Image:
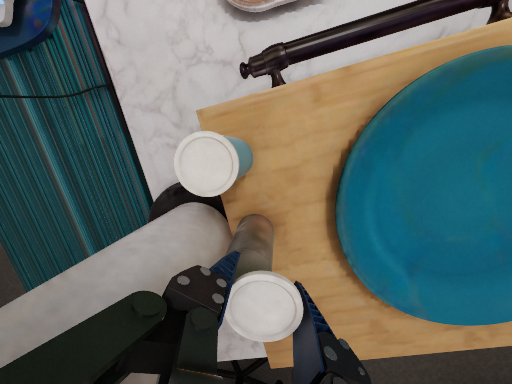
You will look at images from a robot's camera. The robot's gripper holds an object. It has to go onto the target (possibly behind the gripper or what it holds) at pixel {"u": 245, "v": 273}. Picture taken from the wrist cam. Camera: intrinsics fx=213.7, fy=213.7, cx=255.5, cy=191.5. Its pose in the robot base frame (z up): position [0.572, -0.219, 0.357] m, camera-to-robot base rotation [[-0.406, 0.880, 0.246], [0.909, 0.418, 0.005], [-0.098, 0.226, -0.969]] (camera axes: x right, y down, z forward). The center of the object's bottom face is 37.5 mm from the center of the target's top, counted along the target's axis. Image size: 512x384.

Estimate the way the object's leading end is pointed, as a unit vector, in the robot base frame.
[0.01, -0.01, -1.00]
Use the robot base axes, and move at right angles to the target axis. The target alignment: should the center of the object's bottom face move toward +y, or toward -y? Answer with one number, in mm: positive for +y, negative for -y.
-10.9
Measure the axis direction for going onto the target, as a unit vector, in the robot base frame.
[0.00, 0.00, -1.00]
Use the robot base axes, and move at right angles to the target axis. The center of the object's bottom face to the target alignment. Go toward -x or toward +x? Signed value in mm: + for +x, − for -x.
13.1
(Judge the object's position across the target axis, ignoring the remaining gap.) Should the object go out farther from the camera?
Yes
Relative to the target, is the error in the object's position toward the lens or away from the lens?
Toward the lens
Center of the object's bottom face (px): (263,303)
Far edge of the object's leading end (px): (257,334)
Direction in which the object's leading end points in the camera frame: [0.09, -0.22, 0.97]
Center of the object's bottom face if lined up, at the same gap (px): (236,312)
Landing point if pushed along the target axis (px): (266,265)
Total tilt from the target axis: 0.7°
